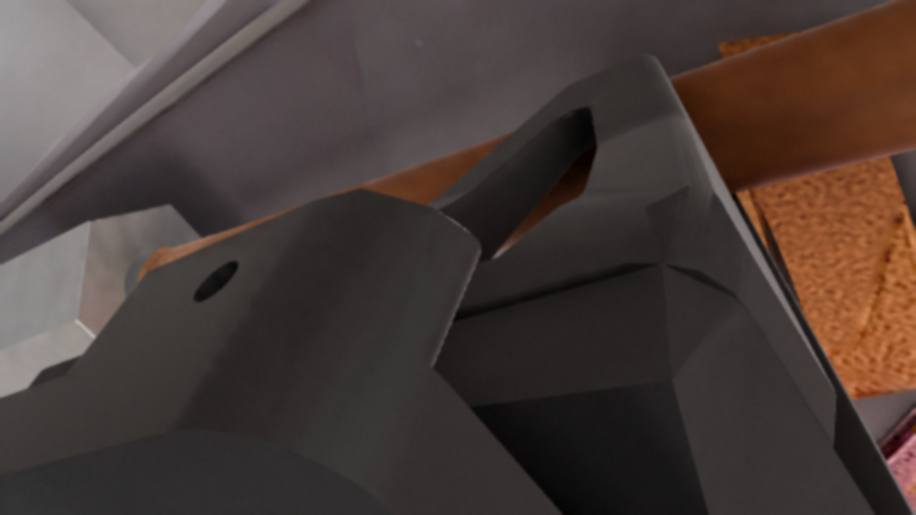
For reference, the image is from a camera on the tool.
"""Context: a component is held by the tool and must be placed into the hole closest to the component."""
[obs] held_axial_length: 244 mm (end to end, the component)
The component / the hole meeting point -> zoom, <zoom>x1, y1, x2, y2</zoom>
<zoom>80, 200, 240, 360</zoom>
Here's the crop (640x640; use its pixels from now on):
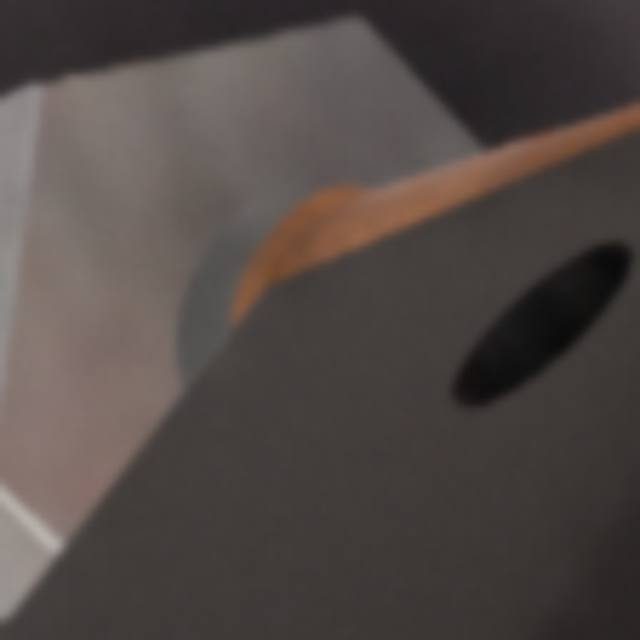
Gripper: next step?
Swing the component's back end 3° toward the top of the picture and 7° to the far side, pivoting on its leading end. Then slide it straight in.
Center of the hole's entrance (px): (326, 372)
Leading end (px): (367, 361)
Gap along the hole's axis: 3 mm
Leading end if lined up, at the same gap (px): (362, 358)
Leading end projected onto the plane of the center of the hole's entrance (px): (331, 375)
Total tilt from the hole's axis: 7°
